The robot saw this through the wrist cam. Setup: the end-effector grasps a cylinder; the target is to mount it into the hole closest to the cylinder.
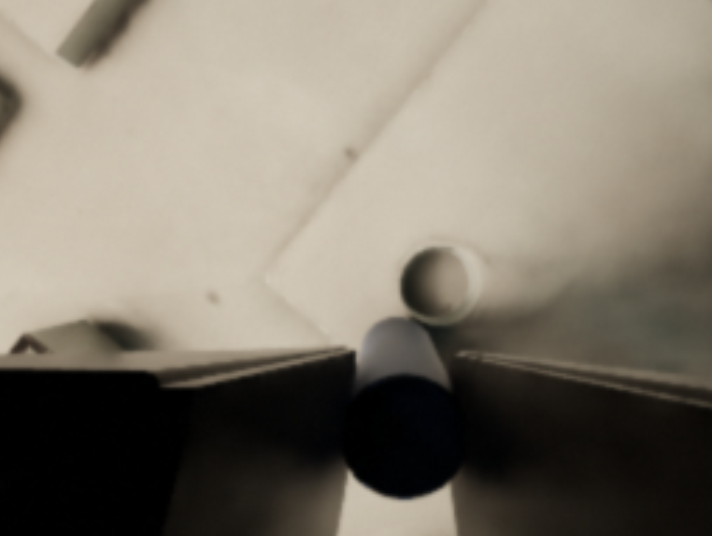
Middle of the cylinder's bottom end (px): [396, 351]
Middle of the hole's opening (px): [440, 286]
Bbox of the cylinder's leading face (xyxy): [361, 316, 432, 386]
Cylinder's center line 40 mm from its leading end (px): [402, 413]
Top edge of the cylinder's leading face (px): [396, 316]
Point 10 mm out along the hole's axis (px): [445, 289]
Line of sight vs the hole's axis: 8°
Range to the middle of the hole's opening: 10.8 cm
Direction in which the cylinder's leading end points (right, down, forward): [0.00, -0.11, 0.99]
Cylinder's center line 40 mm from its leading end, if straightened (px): [405, 410]
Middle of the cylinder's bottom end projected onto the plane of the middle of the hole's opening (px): [396, 350]
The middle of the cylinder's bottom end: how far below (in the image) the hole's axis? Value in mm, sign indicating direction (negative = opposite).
14.3
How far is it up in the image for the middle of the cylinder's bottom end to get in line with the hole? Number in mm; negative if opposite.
14.3
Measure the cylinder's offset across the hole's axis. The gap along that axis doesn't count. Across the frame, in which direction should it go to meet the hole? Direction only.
right
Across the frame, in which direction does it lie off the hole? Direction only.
left
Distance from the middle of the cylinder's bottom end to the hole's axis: 17.1 mm
